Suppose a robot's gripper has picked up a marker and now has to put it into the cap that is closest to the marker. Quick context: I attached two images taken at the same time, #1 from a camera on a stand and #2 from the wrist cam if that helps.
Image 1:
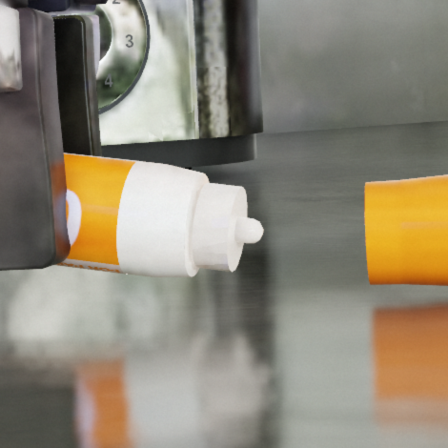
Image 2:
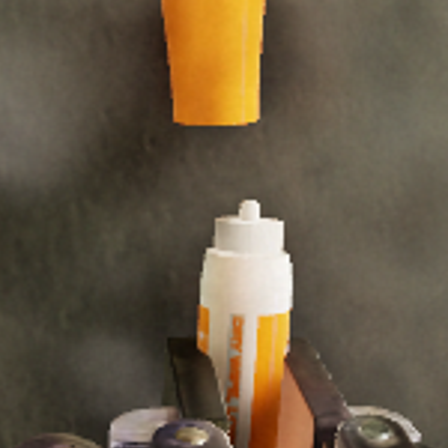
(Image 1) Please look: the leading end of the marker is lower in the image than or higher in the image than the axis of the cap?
Higher
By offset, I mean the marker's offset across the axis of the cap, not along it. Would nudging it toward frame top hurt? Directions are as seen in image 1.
Yes
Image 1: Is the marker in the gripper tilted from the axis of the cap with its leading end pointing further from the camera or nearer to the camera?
Nearer
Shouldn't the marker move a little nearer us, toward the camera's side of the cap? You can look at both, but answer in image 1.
No
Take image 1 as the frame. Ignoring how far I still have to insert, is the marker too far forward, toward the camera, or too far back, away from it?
It's too far forward.
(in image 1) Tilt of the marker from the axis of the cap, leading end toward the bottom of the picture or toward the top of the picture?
Down
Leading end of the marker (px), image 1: (263, 232)
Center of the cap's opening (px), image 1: (368, 233)
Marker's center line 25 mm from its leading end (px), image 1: (101, 213)
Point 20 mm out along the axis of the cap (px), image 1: (236, 238)
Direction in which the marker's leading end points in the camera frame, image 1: [0.97, 0.10, -0.23]
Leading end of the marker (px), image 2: (250, 199)
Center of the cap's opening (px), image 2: (216, 119)
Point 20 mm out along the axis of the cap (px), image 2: (217, 225)
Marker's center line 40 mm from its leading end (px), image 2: (238, 406)
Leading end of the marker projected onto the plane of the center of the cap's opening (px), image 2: (249, 119)
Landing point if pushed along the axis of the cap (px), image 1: (365, 228)
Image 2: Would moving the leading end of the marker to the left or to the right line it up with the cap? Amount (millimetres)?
Left, 6.2 mm
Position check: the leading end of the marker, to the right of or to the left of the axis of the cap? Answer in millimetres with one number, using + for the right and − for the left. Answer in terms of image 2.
6.2
